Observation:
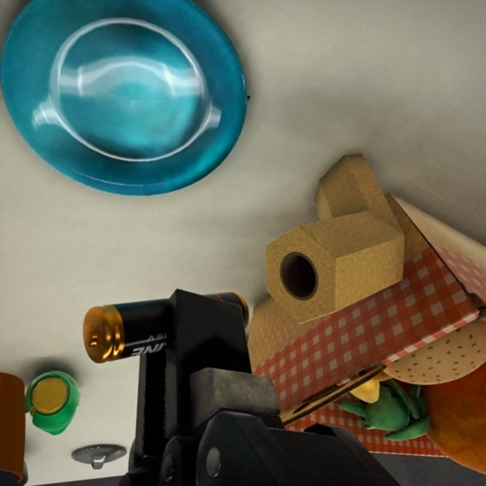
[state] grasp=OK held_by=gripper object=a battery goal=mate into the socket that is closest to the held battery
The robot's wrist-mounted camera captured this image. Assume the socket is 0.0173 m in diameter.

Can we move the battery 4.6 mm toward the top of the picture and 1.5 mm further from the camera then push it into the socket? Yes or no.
No. Tilt the battery's rear end 8 deg toward the bottom of the picture and 5 deg further from the camera, pivoting on its leading end. Then make that move, and slide it straight in.

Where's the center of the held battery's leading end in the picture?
(235, 312)

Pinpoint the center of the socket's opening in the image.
(298, 276)

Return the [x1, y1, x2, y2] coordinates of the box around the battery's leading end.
[221, 290, 250, 333]

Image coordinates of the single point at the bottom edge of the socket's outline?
(306, 297)

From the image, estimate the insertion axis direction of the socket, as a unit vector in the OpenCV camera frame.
[0.73, -0.16, 0.67]

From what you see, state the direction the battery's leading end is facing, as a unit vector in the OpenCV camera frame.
[0.72, 0.00, 0.70]

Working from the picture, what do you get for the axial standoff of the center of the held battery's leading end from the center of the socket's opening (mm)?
37.0 mm

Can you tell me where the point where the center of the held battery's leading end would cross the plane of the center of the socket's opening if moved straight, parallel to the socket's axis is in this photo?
(305, 286)
